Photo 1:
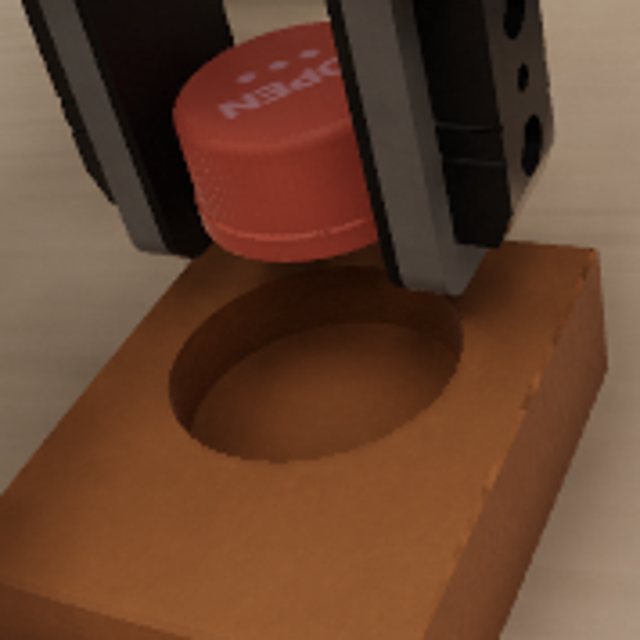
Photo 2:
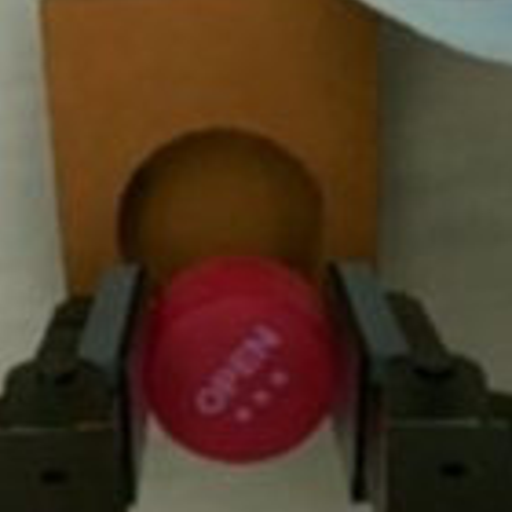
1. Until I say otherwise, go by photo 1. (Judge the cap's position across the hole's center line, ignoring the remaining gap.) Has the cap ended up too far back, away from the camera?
Yes

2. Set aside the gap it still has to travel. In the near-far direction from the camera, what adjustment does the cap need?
Move it nearer the camera.

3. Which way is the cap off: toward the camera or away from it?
Away from the camera, 12 mm.

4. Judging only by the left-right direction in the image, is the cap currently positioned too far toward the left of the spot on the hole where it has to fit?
No

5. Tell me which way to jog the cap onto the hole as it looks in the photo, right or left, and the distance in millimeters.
Left, 6 millimeters

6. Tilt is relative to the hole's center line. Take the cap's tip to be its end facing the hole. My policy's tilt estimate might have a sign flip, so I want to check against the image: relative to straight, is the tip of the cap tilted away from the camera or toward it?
The tip is tilted away from the camera.

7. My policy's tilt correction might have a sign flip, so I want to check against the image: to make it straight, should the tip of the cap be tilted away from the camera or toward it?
The tip should be tilted toward the camera.
